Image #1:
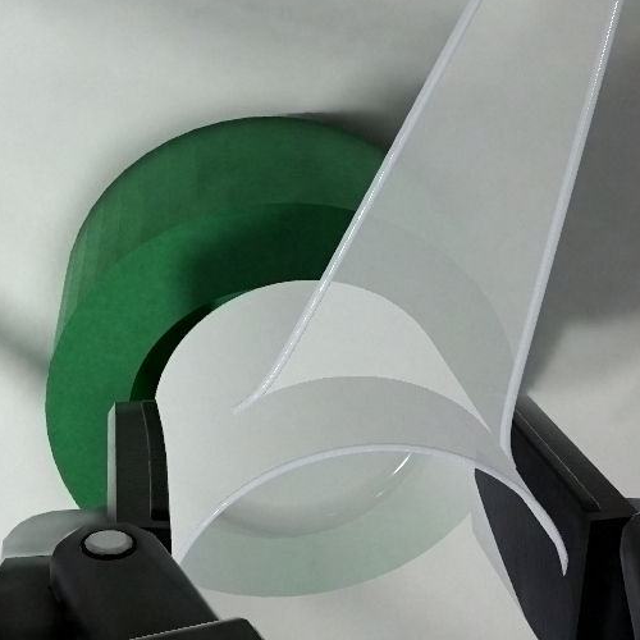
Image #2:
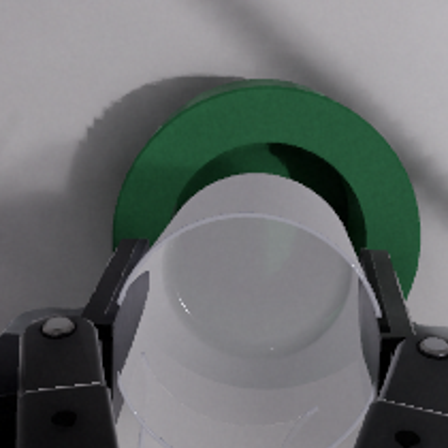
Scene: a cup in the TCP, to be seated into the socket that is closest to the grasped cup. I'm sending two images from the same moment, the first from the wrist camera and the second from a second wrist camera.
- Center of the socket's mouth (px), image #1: (278, 419)
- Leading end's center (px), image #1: (297, 404)
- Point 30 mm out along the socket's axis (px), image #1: (295, 545)
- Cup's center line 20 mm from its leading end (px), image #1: (321, 480)
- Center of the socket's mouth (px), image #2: (267, 240)
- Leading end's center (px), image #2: (257, 264)
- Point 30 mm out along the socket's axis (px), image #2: (274, 277)
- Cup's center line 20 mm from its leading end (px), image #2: (253, 293)
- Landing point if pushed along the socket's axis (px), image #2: (256, 260)
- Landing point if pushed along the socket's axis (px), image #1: (295, 393)
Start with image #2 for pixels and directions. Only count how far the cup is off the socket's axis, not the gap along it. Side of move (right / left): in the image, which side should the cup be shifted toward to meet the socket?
Right
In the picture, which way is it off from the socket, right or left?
left
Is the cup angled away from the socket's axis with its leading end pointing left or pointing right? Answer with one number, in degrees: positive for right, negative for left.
4
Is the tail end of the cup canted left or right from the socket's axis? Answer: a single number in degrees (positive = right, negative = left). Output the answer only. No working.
-4
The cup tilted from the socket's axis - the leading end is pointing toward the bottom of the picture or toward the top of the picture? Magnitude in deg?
Up, 2 degrees
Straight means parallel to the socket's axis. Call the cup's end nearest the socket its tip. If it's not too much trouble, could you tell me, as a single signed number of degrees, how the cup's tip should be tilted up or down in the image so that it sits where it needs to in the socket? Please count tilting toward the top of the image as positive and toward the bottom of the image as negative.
-2°
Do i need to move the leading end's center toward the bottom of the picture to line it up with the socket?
No
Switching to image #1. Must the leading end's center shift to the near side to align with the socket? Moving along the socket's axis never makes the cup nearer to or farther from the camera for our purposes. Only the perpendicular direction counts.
No
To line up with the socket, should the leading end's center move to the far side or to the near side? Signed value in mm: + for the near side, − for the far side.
-4.3
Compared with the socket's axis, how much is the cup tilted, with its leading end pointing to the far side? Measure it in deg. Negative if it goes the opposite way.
1
